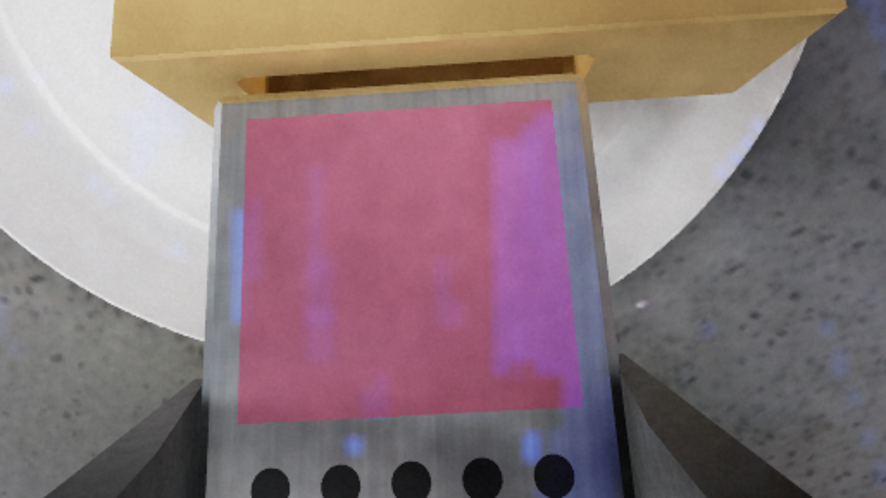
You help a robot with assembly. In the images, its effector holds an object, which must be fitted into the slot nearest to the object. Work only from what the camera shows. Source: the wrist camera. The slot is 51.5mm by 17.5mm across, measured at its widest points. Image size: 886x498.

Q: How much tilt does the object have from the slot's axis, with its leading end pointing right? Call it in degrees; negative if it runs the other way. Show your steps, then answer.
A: Leading end at [403, 99]
30 mm back along its center line: [411, 315]
If it were straight, that would be at [413, 315]
The difference has a component of 1.7 px left
At about 7.58 px/mm, that's 1.7 / 7.58 = 0.2 mm
Its rear end leans asin(0.2 / 30) = 0° that way
Answer: 0
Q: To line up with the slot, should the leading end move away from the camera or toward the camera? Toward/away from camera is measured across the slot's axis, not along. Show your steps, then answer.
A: Leading end at [403, 99], slot at [418, 86]
Gap along the axis ≈ 3.5 mm
Pushed straight in, it lands at [402, 76]
Its miss has a component of 10.6 px toward the camera
Scale that way ≈ 2.23 px/mm
Offset = 10.6 / 2.23 = 4.8 mm
Answer: away
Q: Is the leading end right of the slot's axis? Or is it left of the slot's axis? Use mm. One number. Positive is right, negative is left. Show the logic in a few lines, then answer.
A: Leading end at [403, 99], slot at [418, 86]
Gap along the axis ≈ 3.5 mm
Pushed straight in, it lands at [402, 76]
Its miss has a component of 15.5 px left
Scale that way ≈ 6.69 px/mm
Offset = 15.5 / 6.69 = 2.3 mm
Answer: -2.3
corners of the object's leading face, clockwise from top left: [211, 93], [585, 68], [568, 104], [251, 125]
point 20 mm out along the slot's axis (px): [425, 216]
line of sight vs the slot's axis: 71 degrees
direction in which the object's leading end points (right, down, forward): [-0.05, -0.96, 0.26]
